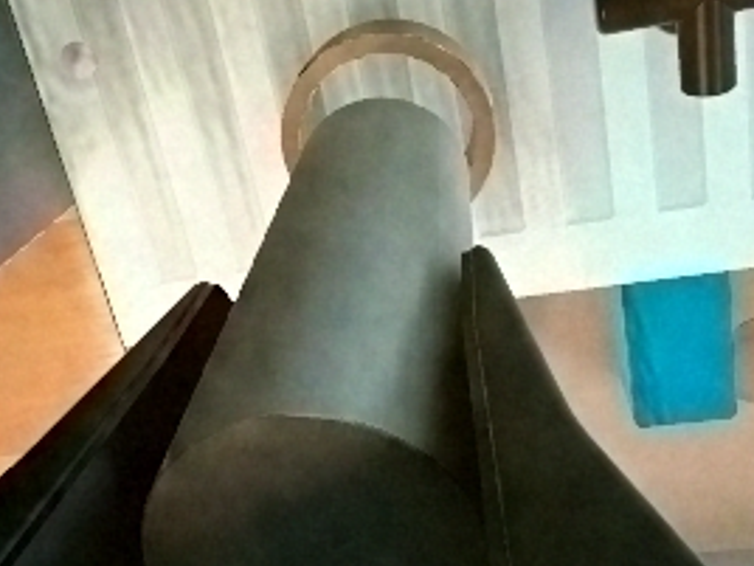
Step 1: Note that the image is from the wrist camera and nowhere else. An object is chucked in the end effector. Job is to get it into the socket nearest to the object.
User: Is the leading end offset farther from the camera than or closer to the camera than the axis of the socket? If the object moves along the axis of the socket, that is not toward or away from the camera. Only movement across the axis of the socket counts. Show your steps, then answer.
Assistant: Leading end at (382, 179), socket at (386, 141)
Gap along the axis ≈ 16.7 mm
Pushed straight in, it lands at (388, 149)
Its miss has a component of 7.2 px farther from the camera
Scale that way ≈ 5.11 px/mm
Offset = 7.2 / 5.11 = 1.4 mm
Answer: farther
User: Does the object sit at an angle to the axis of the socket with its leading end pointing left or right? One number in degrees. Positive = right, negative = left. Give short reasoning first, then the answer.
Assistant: Leading end at (382, 179)
50 mm back along its center line: (356, 325)
If it were straight, that would be at (357, 320)
The difference has a component of 0.3 px right
At about 8.34 px/mm, that's 0.3 / 8.34 = 0.0 mm
Its rear end leans asin(0.0 / 50) = 0° that way
Answer: 0
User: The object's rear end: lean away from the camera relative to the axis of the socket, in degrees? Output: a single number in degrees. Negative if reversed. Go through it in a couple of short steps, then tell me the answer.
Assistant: Leading end at (382, 179)
50 mm back along its center line: (356, 325)
If it were straight, that would be at (357, 320)
The difference has a component of 5.0 px farther from the camera
At about 7.3 px/mm, that's 5.0 / 7.3 = 0.7 mm
Its rear end leans asin(0.7 / 50) = 1° that way, so its leading end points closer to the camera
Answer: 1
